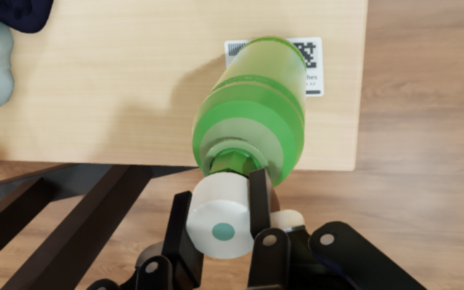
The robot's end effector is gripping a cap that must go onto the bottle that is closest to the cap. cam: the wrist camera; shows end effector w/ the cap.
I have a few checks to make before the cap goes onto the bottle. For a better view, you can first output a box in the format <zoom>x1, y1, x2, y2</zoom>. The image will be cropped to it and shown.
<zoom>170, 150, 290, 270</zoom>
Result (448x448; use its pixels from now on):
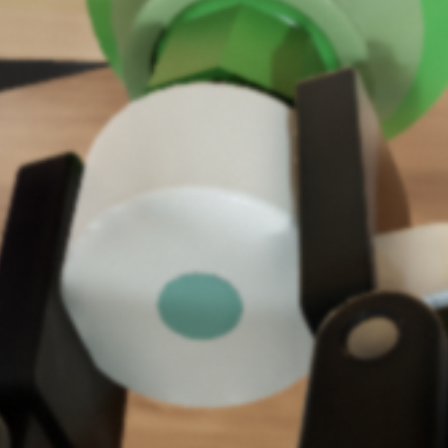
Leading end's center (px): (211, 187)
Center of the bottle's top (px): (220, 157)
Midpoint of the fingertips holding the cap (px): (215, 178)
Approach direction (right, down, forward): [0.18, -0.43, 0.88]
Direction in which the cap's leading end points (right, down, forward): [0.05, -0.48, 0.87]
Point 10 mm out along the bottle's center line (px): (204, 204)
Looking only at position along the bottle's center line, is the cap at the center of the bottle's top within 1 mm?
No
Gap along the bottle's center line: 6 mm
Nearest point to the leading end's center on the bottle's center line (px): (211, 185)
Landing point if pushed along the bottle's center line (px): (220, 159)
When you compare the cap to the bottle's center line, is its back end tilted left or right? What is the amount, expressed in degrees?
Right, 8.0°
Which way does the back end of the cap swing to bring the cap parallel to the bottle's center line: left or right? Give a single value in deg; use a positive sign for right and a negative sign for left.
-8.0
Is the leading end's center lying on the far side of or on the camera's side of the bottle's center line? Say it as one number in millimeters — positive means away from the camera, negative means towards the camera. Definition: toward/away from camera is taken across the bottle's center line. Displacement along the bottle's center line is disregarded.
0
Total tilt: 8.0°
